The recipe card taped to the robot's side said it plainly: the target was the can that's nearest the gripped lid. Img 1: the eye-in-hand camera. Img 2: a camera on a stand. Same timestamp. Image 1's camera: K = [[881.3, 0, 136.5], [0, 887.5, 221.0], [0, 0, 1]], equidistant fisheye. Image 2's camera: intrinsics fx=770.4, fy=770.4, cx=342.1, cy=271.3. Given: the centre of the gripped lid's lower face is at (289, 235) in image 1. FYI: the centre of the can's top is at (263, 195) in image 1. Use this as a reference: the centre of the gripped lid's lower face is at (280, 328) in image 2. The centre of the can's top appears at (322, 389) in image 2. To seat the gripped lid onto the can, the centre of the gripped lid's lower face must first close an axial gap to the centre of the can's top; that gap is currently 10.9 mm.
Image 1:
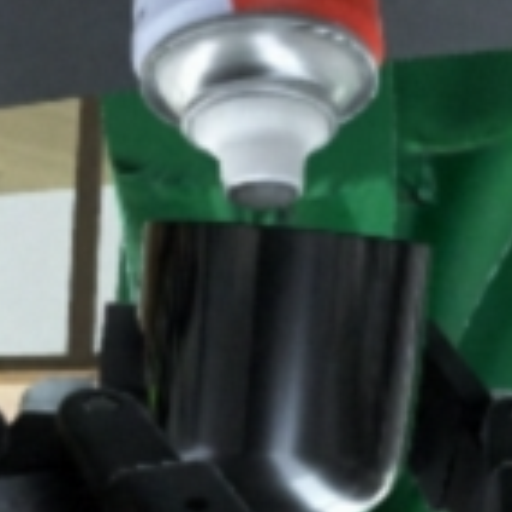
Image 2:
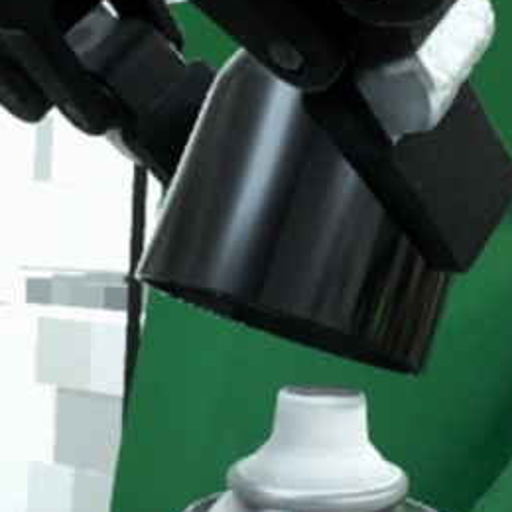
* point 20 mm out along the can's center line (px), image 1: (266, 295)
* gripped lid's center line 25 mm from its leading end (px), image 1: (275, 372)
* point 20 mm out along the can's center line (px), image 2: (327, 278)
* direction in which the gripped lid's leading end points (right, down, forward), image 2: [-0.32, 0.93, -0.17]
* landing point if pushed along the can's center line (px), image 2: (278, 390)
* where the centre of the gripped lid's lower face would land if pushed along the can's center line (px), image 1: (287, 180)
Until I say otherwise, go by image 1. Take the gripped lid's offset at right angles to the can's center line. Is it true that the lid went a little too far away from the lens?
No
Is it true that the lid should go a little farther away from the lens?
Yes
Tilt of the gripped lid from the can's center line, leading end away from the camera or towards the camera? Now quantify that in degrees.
17° towards
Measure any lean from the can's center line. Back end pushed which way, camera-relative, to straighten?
Toward the camera.
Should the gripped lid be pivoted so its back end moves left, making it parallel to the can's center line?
no
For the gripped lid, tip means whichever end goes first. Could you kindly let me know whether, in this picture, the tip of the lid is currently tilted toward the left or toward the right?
The tip is tilted toward the right.
